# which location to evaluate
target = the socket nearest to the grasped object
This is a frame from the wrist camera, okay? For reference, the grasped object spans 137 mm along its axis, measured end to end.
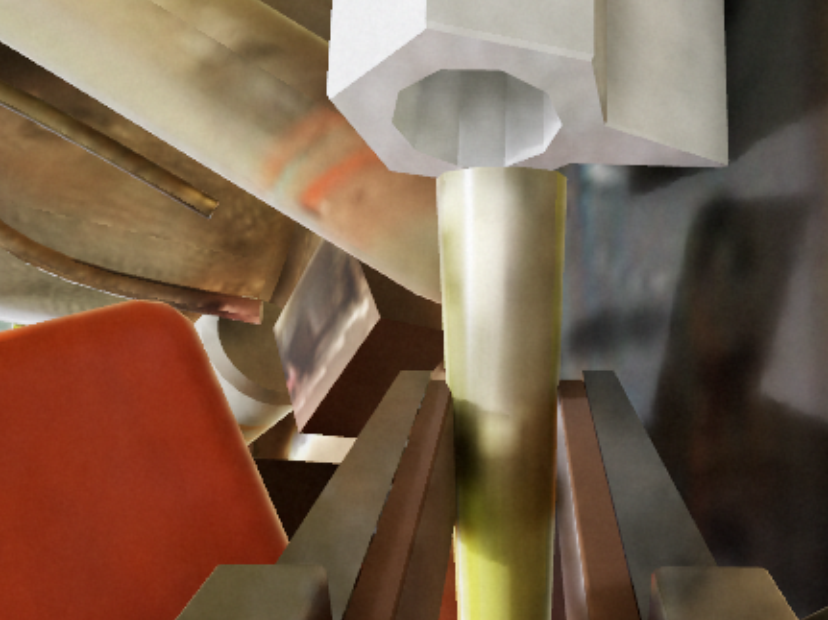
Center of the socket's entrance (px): x=476, y=123
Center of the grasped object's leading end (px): x=501, y=178
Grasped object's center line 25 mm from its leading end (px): x=502, y=402
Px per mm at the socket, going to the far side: 4.8
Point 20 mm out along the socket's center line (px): x=471, y=291
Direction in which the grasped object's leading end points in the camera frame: [-0.01, -0.99, -0.17]
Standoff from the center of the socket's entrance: 7.8 mm
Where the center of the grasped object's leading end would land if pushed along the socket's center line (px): x=502, y=113
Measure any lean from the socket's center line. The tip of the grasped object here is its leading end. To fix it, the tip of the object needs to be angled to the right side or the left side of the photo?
It needs to be angled to the right side.
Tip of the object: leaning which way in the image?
Left
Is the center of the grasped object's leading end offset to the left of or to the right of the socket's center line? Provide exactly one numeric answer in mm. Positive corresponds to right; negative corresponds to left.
+2.9
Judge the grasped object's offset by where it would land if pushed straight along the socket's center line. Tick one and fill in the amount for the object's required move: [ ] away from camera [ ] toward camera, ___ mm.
Away from camera, 2.4 mm
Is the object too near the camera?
Yes
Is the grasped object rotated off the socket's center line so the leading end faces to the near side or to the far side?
Near side
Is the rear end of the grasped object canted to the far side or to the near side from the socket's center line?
Far side
